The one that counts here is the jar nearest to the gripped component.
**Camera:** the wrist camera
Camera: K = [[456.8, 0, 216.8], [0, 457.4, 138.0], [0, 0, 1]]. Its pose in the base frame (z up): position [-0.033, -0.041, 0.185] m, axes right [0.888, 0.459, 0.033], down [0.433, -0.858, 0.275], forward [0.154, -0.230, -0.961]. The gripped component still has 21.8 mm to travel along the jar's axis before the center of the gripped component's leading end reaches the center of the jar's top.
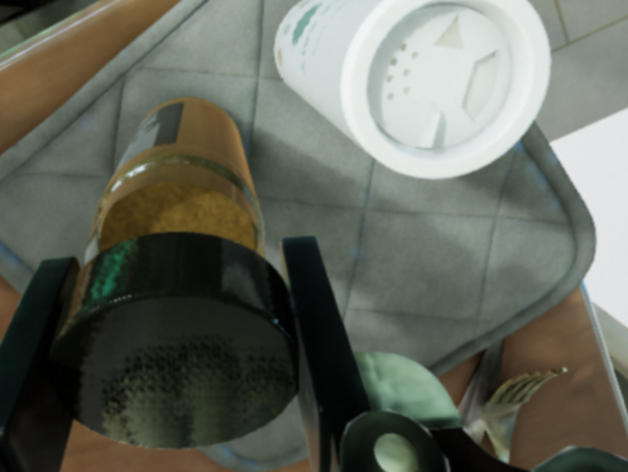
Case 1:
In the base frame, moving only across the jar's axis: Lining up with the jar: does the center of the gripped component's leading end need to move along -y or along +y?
+y
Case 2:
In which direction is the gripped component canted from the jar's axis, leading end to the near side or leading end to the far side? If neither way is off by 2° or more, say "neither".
near side
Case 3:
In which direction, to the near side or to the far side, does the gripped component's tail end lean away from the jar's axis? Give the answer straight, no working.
far side
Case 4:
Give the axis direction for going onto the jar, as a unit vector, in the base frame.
[0.00, 0.00, -1.00]
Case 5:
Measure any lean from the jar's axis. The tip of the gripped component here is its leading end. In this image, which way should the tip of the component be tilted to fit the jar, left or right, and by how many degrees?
Right, 2 degrees
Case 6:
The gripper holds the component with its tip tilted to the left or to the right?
The tip is tilted to the left.
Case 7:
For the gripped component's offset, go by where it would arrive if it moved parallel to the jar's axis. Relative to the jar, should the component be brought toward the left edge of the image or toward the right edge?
It should be brought toward the left edge.
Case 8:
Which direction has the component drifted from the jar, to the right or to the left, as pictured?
It has drifted to the right.
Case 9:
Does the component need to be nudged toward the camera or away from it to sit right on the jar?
Toward it
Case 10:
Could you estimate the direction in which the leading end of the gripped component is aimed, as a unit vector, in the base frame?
[-0.11, 0.21, -0.97]
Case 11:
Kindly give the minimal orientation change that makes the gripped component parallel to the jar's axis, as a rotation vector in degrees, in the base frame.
[-12, -7, 0]
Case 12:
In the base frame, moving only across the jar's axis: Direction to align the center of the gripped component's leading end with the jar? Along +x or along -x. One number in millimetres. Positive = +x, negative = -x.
-2.7
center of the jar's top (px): [177, 246]
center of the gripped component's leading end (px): [179, 316]
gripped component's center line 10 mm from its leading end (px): [177, 363]
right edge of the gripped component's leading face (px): [289, 320]
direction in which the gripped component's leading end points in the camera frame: [-0.04, -0.50, 0.87]
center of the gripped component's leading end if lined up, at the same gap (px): [172, 302]
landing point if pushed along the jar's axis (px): [183, 257]
